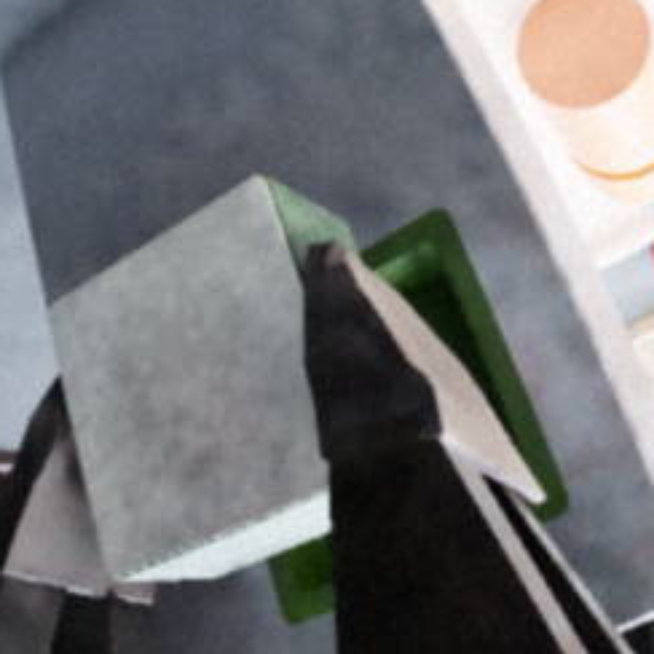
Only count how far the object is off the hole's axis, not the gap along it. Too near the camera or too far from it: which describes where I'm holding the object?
Too far from it.

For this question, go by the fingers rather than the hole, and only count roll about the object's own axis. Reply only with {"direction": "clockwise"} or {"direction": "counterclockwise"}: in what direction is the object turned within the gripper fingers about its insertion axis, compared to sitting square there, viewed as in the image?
{"direction": "counterclockwise"}

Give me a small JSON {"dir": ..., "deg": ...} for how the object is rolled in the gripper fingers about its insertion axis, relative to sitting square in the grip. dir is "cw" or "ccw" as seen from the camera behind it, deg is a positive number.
{"dir": "ccw", "deg": 3.9}
